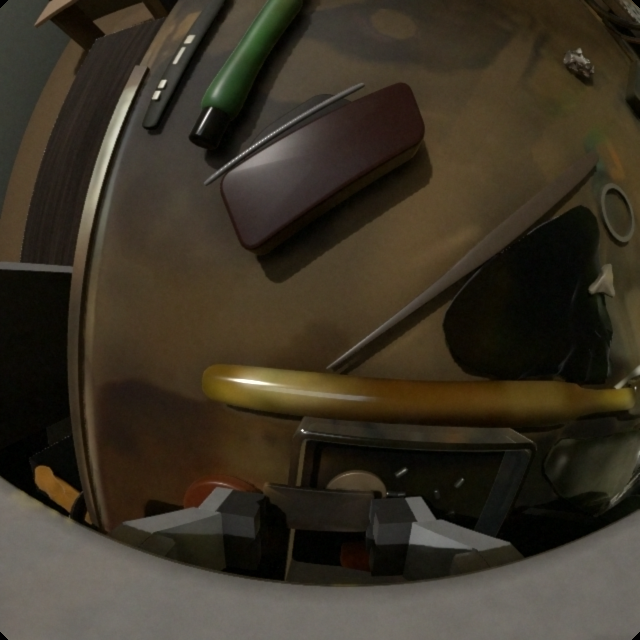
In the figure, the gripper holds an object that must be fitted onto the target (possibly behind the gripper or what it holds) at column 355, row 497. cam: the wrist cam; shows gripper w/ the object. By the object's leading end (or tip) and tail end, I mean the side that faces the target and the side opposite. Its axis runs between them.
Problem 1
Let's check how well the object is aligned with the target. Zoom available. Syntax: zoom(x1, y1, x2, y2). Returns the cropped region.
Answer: zoom(200, 350, 460, 610)
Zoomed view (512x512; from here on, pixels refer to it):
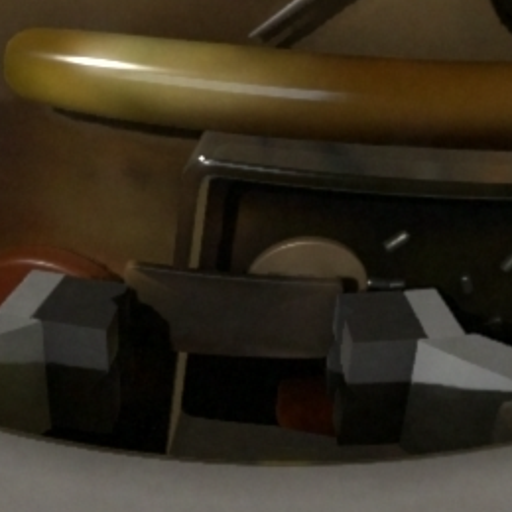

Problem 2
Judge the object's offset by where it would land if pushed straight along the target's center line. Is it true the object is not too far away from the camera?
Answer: Yes

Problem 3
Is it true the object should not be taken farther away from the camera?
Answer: No

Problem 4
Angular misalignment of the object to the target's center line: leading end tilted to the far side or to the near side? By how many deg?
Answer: Far side, 1 degree

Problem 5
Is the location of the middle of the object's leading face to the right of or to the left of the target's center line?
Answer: Left

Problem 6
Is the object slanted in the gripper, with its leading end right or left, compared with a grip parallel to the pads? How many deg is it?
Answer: Hard to tell from this view: probably between 12 degrees left and 22 degrees right. I'd look again from closer, or from another side.

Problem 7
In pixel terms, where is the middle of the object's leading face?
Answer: [232, 309]

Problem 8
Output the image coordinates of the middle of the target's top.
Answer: [306, 290]

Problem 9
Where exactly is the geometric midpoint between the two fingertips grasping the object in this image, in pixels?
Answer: [231, 327]

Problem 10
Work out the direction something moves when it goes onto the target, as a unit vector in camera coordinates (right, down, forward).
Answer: [0.06, -0.08, 1.00]

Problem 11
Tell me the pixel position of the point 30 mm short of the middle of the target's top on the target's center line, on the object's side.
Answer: [316, 427]

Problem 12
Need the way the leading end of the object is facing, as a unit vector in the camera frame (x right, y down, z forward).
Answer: [0.03, -0.07, 1.00]

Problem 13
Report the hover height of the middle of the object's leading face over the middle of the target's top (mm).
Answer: 9.6 mm

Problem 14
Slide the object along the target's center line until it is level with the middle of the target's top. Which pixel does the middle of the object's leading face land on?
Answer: [236, 273]
